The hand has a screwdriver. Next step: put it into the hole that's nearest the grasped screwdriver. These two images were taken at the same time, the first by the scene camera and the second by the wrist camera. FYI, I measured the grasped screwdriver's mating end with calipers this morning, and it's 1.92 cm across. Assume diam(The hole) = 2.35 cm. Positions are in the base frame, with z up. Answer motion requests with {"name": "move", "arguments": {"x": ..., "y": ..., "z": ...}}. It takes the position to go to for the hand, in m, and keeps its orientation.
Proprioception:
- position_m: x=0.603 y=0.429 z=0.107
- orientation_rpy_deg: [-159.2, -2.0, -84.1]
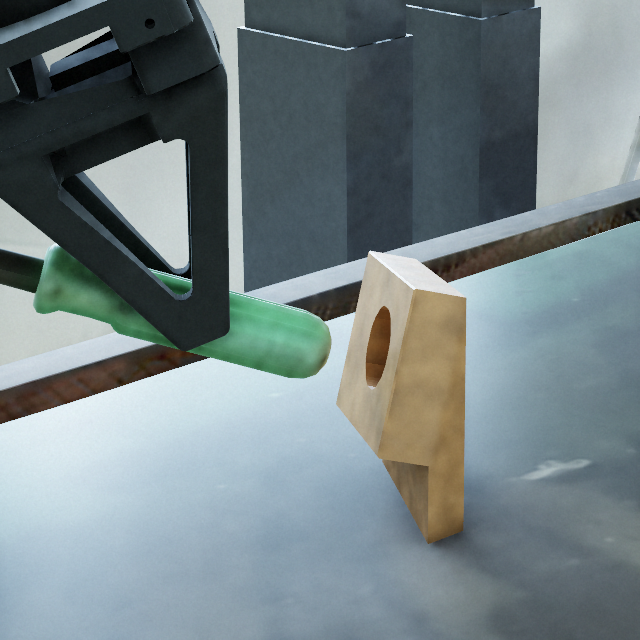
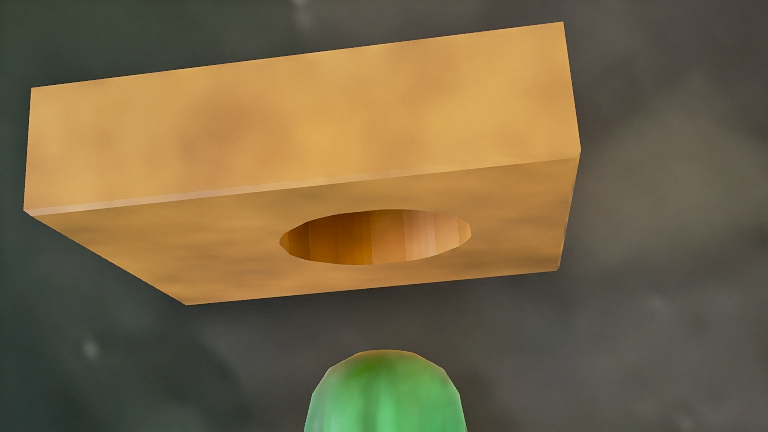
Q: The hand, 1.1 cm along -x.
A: {"name": "move", "arguments": {"x": 0.592, "y": 0.429, "z": 0.107}}
